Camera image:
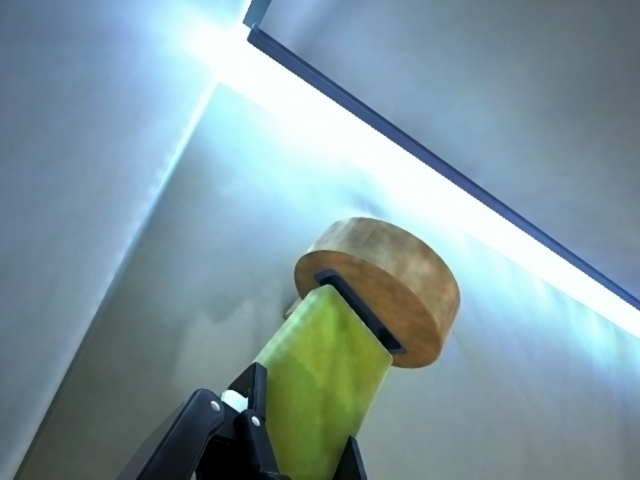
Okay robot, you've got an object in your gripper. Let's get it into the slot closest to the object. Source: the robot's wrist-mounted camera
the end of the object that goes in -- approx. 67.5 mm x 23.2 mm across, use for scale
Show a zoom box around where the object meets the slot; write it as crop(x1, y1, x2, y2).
crop(230, 200, 510, 480)
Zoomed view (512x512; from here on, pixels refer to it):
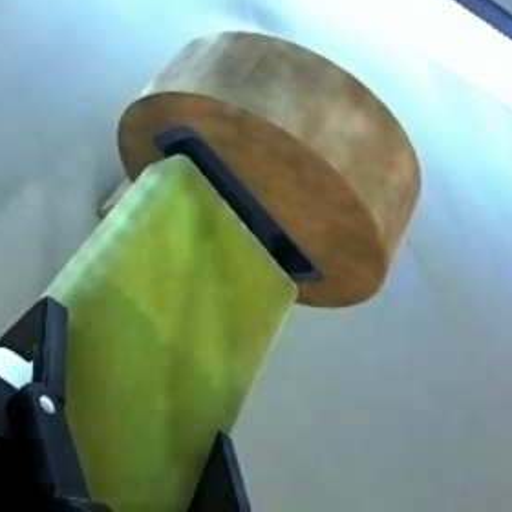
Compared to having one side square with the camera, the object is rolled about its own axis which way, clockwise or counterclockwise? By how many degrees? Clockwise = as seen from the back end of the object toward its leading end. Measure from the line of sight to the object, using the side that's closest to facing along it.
clockwise, 27°
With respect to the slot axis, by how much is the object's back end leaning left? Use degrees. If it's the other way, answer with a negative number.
-1
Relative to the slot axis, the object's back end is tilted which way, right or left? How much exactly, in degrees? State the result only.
right, 1°
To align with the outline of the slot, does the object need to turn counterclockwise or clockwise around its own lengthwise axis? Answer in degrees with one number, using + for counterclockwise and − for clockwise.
0
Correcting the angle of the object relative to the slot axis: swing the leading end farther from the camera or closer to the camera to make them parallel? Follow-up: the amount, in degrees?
closer, 6°
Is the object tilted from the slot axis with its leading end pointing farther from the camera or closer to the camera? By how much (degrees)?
farther, 6°
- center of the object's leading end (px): (225, 224)
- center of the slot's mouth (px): (237, 208)
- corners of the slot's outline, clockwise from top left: (158, 147), (195, 134), (318, 272), (273, 273)
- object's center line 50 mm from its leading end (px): (150, 342)
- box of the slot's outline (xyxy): [158, 134, 318, 273]
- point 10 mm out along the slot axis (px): (223, 229)
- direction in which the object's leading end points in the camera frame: [0.52, -0.55, 0.65]
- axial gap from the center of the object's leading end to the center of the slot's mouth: 8.0 mm
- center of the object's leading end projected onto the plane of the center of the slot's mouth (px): (236, 208)
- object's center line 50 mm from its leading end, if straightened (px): (146, 345)
